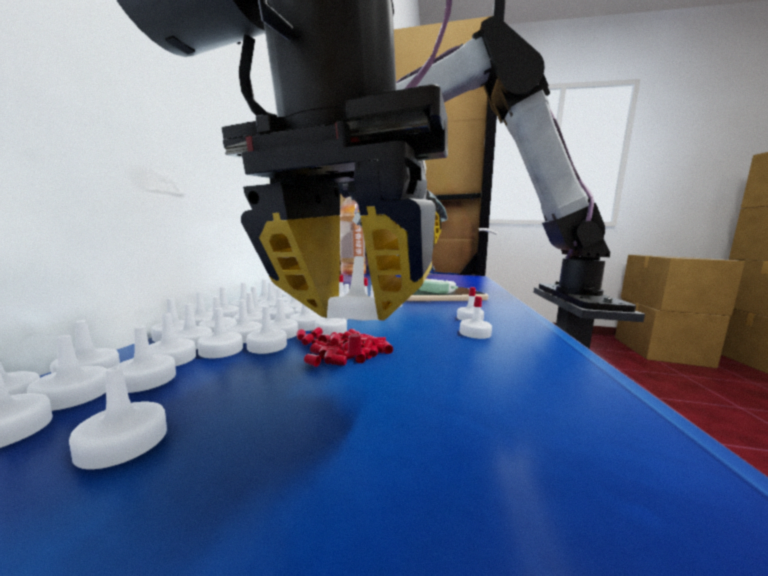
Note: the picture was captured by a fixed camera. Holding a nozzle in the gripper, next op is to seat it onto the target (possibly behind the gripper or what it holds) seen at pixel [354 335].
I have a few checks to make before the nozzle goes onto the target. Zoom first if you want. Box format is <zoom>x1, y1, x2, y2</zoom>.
<zoom>300, 270, 400, 370</zoom>
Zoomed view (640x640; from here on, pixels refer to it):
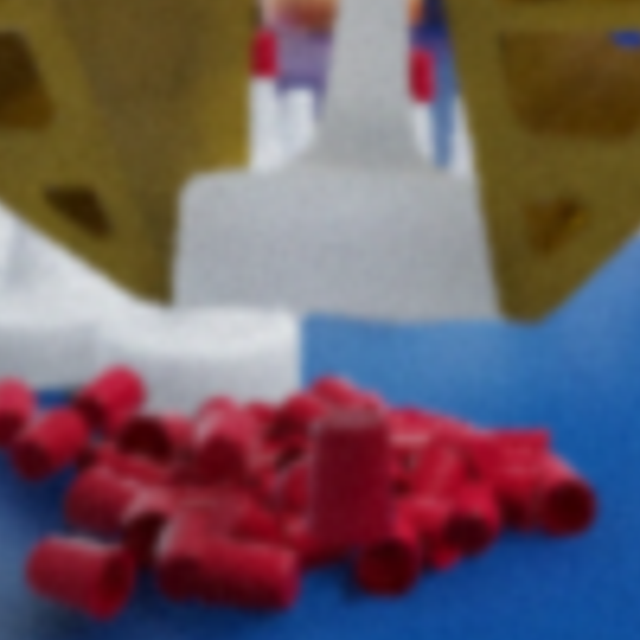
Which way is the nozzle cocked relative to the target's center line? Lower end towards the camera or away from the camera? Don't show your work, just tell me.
towards
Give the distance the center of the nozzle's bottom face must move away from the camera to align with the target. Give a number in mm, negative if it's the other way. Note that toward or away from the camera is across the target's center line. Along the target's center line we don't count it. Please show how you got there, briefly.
Lower end at (356, 312), target at (351, 418)
Gap along the axis ≈ 10.6 mm
Pushed straight on, it lands at (354, 426)
Its miss has a component of 7.3 px towards the camera
Scale that way ≈ 3.7 px/mm
Offset = 7.3 / 3.7 = 2.0 mm
Final answer: 2.0
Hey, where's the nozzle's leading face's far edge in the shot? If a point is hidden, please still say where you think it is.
(354, 309)
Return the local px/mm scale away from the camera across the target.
3.7
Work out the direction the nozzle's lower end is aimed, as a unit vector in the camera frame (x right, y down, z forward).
[-0.05, 0.99, -0.09]
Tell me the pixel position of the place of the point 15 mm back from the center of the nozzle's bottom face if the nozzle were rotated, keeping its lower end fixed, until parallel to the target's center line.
(359, 147)
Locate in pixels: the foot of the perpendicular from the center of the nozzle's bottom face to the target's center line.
(353, 306)
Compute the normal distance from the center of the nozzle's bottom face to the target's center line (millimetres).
2.0
